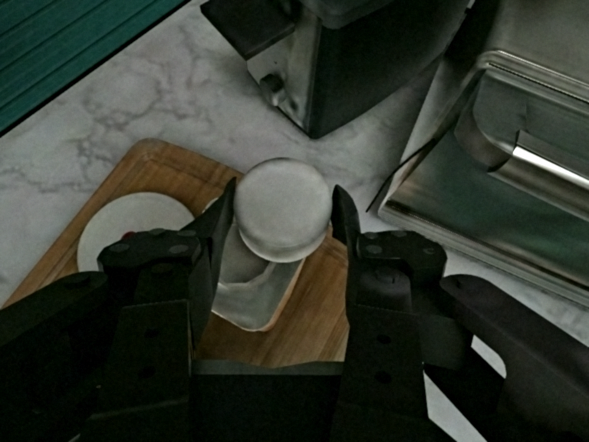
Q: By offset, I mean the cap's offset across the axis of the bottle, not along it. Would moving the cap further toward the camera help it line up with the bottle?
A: Yes
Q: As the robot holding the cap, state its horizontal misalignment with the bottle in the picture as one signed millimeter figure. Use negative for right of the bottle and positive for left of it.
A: -23.2 mm
